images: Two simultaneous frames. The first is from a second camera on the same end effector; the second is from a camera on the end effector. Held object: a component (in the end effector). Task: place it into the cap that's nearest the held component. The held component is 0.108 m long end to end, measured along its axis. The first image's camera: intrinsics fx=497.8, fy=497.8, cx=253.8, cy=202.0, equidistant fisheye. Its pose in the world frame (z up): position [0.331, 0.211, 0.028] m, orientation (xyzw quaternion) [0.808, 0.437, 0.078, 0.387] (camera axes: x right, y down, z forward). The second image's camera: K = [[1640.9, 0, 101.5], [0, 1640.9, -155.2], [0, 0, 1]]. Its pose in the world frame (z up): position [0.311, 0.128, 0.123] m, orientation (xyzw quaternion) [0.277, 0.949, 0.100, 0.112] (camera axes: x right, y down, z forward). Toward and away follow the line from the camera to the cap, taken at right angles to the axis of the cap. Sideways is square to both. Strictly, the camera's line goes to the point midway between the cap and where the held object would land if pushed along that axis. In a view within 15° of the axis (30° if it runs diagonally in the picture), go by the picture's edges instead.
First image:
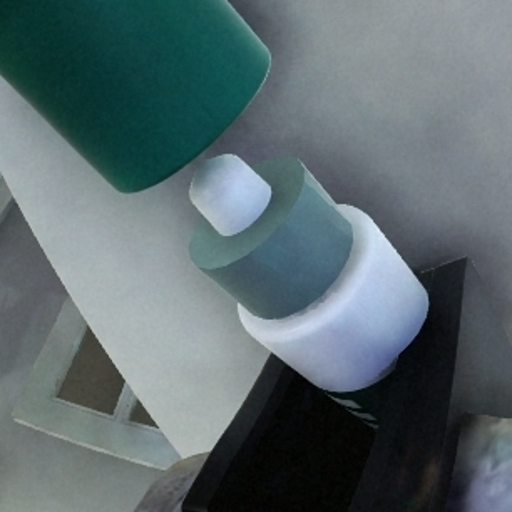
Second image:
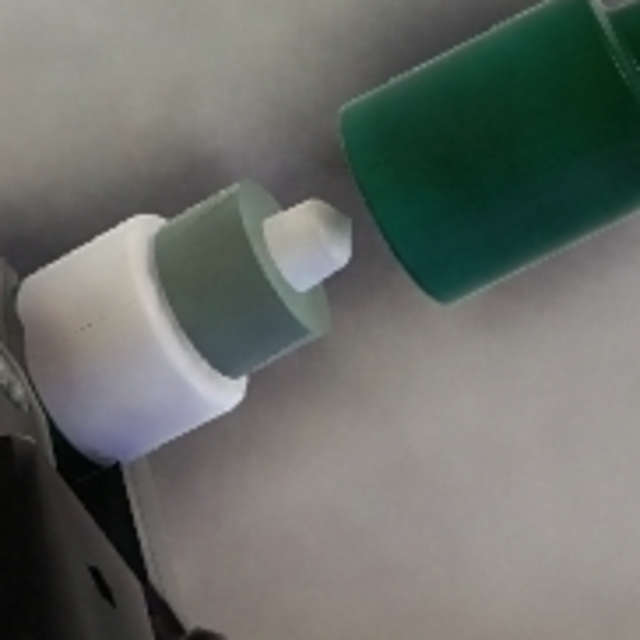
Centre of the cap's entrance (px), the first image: (191, 118)
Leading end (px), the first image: (198, 162)
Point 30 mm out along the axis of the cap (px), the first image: (358, 299)
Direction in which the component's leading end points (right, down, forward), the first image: [-0.62, -0.65, -0.45]
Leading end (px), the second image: (351, 219)
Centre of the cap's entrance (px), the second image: (394, 204)
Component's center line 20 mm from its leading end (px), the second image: (156, 324)
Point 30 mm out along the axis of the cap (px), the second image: (103, 352)
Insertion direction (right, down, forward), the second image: [0.82, -0.50, -0.27]
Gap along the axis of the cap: 3.3 mm
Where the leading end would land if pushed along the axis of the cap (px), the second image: (385, 201)
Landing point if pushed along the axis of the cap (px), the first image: (174, 137)
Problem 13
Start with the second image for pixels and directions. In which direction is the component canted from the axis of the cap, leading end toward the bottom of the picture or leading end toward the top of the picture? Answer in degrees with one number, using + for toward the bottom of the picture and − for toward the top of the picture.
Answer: -1
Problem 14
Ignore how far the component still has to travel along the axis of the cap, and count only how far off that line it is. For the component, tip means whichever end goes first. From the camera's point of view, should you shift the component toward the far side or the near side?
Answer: The far side
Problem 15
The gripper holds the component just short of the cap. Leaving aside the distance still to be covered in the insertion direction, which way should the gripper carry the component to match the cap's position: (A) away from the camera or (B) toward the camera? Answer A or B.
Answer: A
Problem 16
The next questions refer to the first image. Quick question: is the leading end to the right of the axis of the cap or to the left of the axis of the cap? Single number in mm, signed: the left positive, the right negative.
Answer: 2.3
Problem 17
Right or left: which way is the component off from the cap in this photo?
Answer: It's off to the left.
